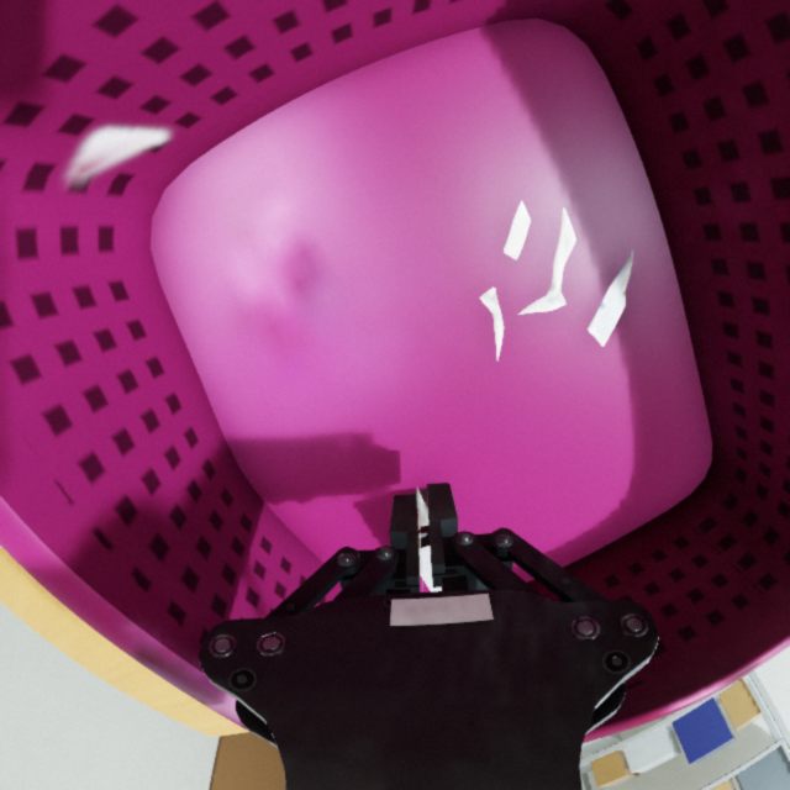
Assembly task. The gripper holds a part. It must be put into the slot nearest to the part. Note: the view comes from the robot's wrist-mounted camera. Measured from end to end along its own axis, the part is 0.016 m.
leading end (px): (424, 526)
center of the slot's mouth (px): (420, 535)
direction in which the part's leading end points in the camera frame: [0.17, 0.93, 0.32]
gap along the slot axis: 5.1 mm

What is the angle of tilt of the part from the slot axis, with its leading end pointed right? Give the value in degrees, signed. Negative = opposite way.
-15

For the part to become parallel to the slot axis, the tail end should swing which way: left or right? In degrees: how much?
15° left

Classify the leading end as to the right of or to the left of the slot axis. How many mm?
2.6 mm right

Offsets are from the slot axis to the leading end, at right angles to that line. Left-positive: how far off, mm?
-2.6 mm

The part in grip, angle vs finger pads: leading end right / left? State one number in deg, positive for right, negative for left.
4

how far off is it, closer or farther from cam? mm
closer, 2.2 mm
